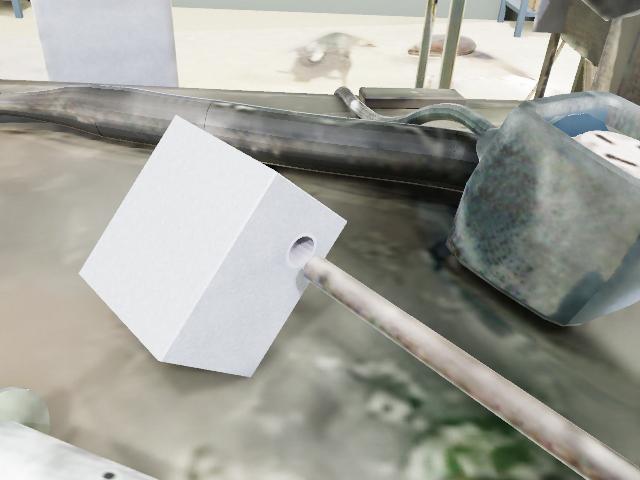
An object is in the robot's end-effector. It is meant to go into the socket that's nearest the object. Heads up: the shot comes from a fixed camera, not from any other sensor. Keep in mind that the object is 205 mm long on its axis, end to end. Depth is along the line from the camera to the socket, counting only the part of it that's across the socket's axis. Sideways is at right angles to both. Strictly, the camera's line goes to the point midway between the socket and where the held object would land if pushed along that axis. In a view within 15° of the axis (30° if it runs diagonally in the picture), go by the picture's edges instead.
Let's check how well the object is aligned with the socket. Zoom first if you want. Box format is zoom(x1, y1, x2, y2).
zoom(250, 200, 380, 330)
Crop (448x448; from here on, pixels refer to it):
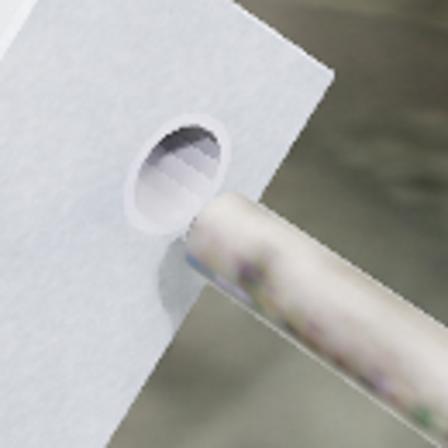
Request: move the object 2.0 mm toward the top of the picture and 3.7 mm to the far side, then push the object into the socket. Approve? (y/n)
Yes. It's already straight, so go ahead.
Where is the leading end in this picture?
(212, 228)
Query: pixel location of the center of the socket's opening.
(177, 174)
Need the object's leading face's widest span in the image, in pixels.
93 px
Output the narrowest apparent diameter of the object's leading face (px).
53 px
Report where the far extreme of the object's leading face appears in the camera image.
(234, 242)
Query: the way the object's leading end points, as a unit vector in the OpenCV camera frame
[-0.68, -0.44, 0.59]
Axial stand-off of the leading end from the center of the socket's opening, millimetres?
8.5 mm
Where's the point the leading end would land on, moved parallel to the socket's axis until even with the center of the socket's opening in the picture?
(141, 179)
